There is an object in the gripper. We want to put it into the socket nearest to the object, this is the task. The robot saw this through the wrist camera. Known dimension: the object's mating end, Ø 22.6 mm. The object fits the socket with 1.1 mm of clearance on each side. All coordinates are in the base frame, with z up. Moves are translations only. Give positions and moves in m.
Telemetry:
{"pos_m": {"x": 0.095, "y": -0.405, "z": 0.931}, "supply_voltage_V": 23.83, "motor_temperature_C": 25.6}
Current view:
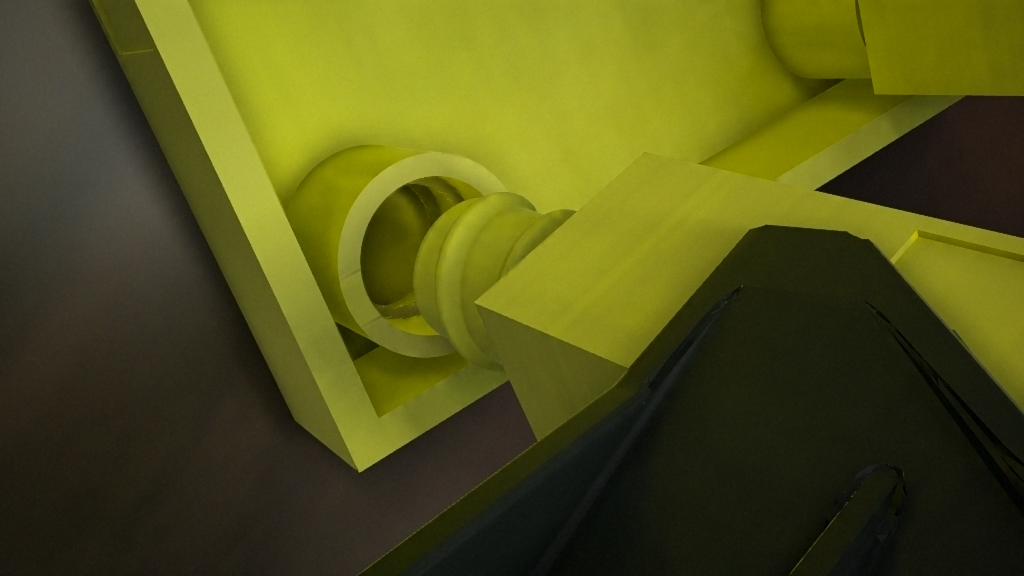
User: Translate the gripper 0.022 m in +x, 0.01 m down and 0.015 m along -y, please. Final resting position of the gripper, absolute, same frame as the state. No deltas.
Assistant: {"x": 0.117, "y": -0.420, "z": 0.921}
